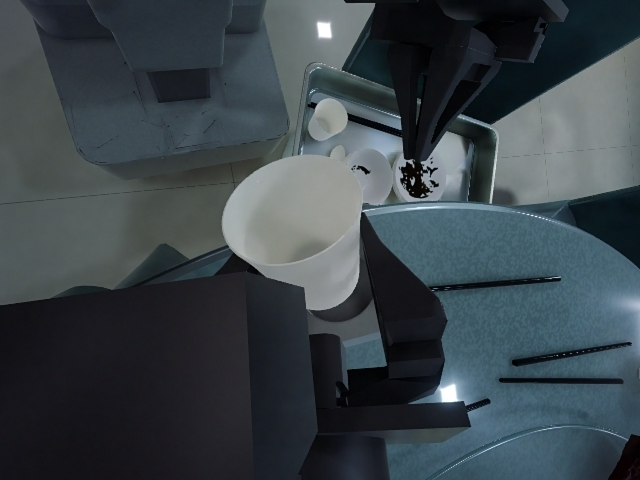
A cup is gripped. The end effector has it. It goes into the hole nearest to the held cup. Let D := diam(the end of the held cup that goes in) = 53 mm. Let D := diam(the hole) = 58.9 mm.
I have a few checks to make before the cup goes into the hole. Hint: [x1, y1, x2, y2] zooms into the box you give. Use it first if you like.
[230, 200, 420, 390]
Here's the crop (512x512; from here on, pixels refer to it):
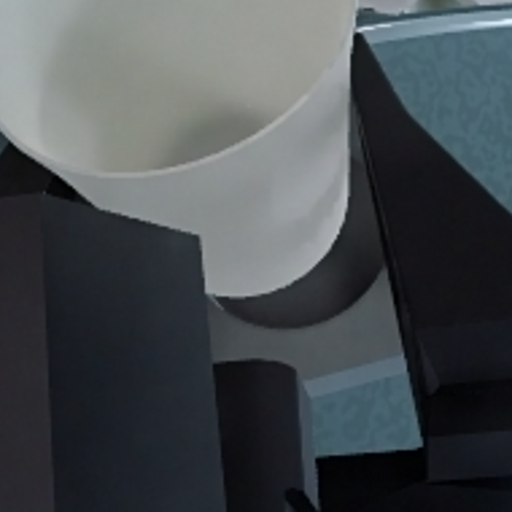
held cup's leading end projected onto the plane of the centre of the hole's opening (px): (267, 233)
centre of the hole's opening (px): (285, 220)
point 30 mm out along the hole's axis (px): (264, 185)
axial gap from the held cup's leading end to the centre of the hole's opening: 27.9 mm
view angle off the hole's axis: 19°
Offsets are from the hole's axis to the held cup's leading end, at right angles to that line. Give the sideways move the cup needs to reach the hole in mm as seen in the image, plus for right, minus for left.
+5.1 mm
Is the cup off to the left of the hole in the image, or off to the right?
It's off to the left.
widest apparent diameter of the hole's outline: 213 px
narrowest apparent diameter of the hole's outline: 203 px
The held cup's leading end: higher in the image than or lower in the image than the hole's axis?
lower
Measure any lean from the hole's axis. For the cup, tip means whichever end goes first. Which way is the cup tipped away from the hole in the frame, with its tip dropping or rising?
dropping
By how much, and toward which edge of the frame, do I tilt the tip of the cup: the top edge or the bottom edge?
10° toward the top edge
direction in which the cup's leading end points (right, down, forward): [0.21, 0.57, 0.80]
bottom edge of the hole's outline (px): (287, 329)
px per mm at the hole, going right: 3.6
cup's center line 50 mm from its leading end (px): (193, 82)
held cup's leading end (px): (246, 203)
